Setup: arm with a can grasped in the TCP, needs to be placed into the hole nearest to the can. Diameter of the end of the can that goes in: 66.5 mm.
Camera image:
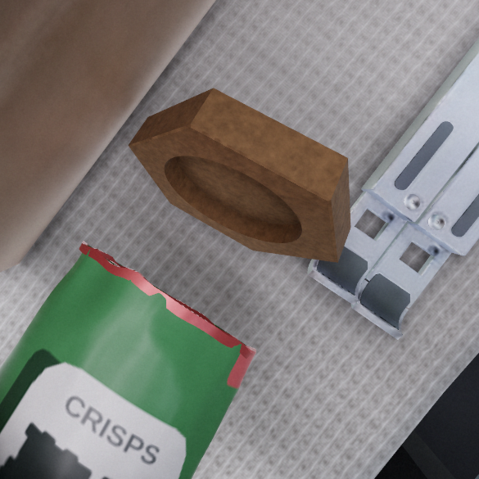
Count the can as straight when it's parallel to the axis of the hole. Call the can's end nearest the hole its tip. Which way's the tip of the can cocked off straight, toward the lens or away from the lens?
Toward
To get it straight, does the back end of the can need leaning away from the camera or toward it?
Toward the camera
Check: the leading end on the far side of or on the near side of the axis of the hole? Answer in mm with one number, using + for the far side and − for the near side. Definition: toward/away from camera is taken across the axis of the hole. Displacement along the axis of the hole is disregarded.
-32.0
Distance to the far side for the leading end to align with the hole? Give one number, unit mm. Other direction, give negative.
32.0
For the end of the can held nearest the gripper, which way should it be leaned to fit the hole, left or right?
right
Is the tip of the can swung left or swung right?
It's swung right.
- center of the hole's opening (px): (228, 202)
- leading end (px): (168, 290)
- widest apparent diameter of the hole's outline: 153 px
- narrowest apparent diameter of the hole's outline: 56 px
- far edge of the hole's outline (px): (217, 222)
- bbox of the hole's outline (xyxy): [164, 155, 301, 242]
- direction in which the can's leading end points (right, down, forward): [0.52, -0.81, 0.27]
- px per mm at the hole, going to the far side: 0.8
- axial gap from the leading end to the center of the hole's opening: 51.0 mm
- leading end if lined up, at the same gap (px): (174, 304)
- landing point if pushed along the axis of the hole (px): (233, 171)
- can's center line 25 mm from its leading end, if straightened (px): (129, 362)
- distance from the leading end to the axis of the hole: 32.3 mm
